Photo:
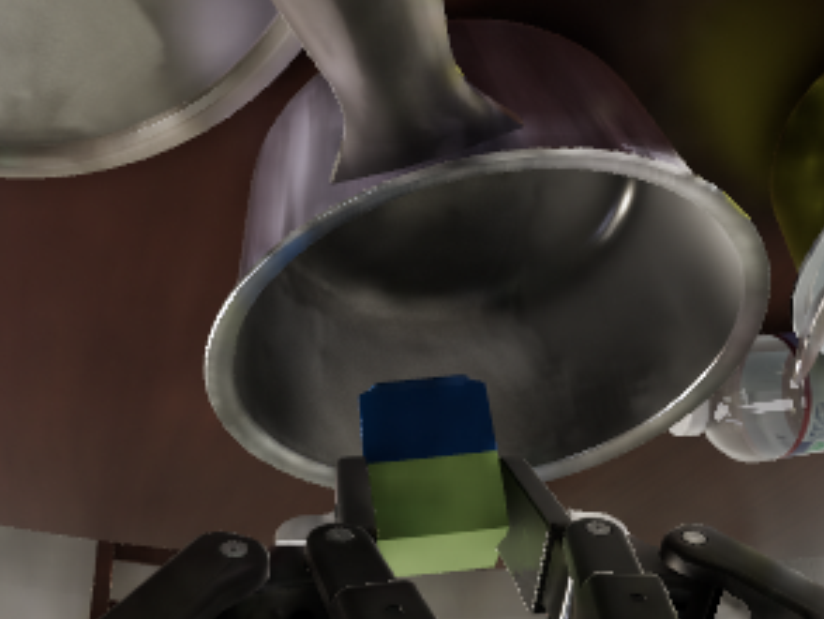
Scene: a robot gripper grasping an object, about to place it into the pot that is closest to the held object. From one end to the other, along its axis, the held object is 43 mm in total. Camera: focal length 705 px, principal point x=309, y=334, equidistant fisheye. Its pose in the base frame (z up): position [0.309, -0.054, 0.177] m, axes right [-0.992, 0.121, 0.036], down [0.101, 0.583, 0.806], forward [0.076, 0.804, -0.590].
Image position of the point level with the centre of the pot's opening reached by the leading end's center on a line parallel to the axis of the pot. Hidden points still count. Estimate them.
x=419, y=396
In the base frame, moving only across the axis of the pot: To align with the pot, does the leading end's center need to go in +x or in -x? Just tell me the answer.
-x
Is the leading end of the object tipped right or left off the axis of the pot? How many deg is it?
Right, 1 degree
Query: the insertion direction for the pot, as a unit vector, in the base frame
[0.00, 0.00, -1.00]
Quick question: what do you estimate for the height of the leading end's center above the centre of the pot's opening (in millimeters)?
2 mm
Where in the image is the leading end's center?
x=420, y=403
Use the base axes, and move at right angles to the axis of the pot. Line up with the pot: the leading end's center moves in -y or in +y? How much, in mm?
-y, 7 mm
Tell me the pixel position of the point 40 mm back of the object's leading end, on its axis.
x=436, y=544
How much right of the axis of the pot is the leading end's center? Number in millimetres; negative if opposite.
-22
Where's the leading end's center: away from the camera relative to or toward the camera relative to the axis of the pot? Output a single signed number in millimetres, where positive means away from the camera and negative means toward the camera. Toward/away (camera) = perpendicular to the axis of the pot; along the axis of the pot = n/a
4
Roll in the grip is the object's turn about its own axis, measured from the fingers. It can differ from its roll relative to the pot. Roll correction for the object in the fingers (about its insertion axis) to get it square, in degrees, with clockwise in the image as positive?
9°
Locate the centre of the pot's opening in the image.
x=498, y=374
